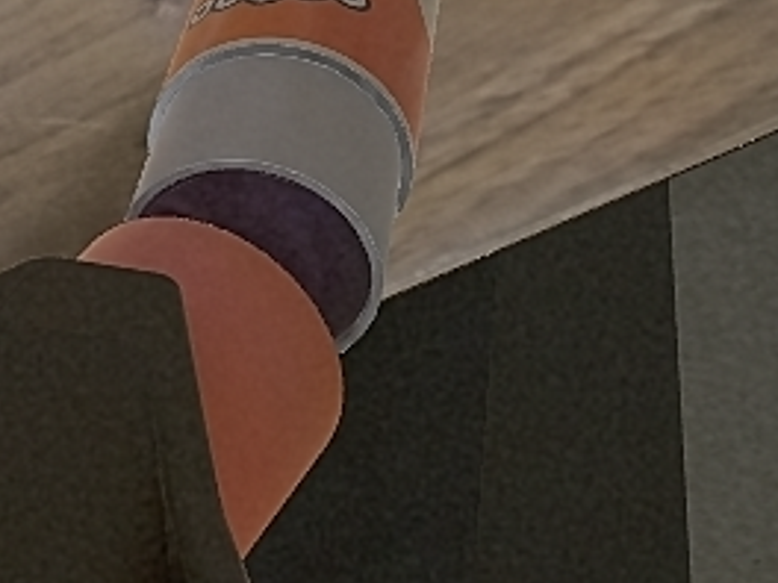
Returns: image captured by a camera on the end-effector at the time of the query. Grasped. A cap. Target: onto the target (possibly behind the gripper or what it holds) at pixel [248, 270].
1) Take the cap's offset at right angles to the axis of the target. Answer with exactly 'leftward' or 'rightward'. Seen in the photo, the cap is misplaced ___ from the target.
leftward

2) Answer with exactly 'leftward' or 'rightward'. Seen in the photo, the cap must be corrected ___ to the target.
rightward

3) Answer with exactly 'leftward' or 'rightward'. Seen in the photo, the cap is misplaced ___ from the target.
leftward

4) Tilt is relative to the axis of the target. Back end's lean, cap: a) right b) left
b

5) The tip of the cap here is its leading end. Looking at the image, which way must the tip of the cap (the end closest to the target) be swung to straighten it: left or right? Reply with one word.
left

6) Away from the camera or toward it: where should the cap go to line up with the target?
Toward it

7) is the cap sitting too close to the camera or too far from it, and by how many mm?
too far from the camera, 3 mm

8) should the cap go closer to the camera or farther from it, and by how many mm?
closer to the camera, 3 mm
